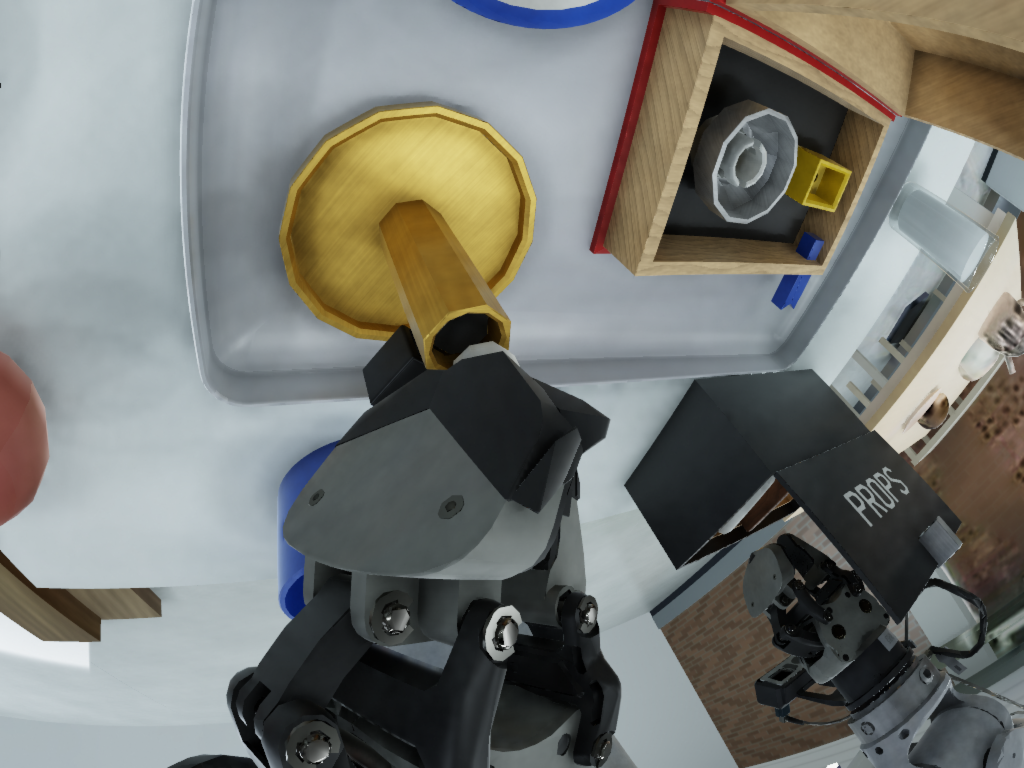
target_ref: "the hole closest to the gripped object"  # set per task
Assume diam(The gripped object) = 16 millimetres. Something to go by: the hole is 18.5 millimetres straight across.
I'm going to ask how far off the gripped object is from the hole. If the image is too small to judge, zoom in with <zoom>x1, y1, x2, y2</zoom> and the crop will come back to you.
<zoom>400, 240, 570, 410</zoom>
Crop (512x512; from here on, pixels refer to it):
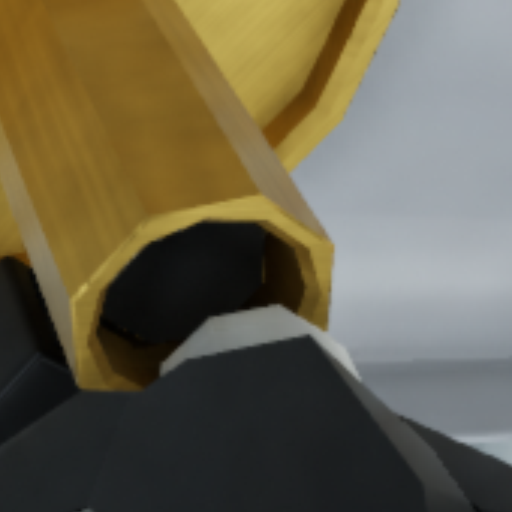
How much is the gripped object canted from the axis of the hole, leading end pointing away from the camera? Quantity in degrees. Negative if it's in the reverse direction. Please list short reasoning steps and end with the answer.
If it were straight, the gripped object would be seen about 46° from end-on
It's seen about 48° from end-on
Its tail end leans 48 - 46 = 2° farther from the camera, so its leading end points closer to the camera
Answer: -2
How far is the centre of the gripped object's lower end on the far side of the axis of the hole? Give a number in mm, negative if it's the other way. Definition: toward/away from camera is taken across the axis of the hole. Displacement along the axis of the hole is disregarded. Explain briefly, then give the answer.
Leading end at (242, 370), hole at (206, 317)
Gap along the axis ≈ 3.2 mm
Pushed straight in, it lands at (230, 346)
Its miss has a component of 36.7 px farther from the camera
Scale that way ≈ 8.34 px/mm
Offset = 36.7 / 8.34 = 4.4 mm
Answer: 4.4
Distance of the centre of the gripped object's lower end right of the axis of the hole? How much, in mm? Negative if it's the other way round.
0.7
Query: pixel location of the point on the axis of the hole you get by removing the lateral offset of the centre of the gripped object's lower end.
(218, 340)
